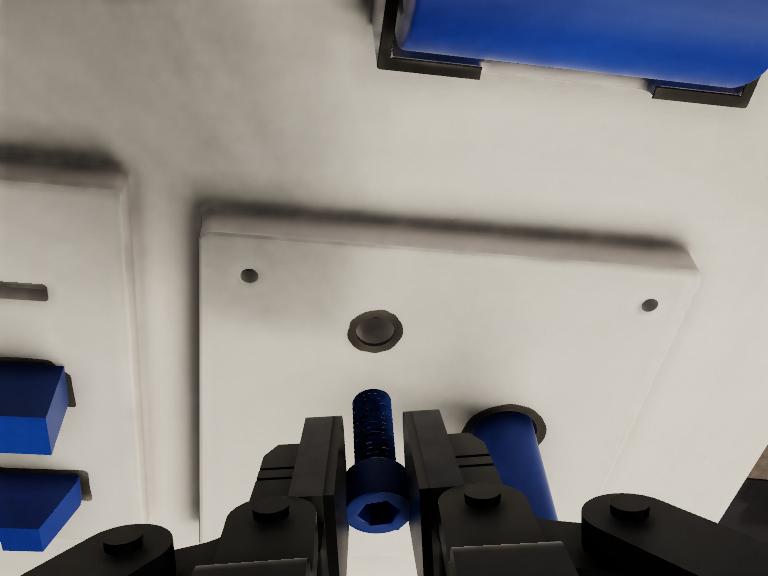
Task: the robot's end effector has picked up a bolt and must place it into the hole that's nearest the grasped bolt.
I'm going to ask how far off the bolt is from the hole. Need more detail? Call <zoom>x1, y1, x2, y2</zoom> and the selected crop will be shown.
<zoom>240, 276, 540, 576</zoom>
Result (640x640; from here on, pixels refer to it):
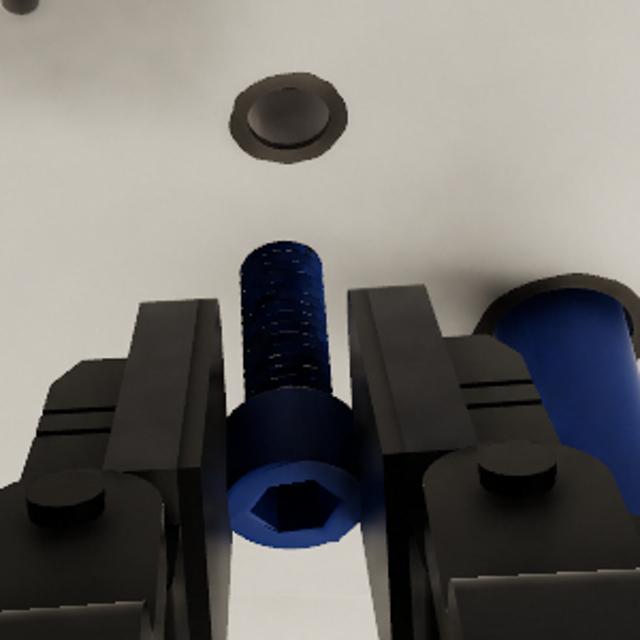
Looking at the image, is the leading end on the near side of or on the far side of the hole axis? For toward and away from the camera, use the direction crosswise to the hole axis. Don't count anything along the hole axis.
Far side
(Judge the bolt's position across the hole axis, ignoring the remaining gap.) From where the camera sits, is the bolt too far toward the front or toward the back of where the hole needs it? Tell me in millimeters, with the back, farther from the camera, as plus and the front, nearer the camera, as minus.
+1.6 mm
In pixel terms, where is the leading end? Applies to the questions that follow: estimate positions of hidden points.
[280, 266]
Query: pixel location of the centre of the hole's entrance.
[288, 119]
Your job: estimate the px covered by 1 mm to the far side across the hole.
7.0
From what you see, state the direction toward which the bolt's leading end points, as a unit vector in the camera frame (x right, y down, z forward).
[-0.06, -0.62, 0.78]
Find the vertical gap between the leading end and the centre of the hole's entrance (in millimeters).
19.9 mm
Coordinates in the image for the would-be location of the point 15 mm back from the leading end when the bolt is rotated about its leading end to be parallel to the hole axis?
[288, 385]
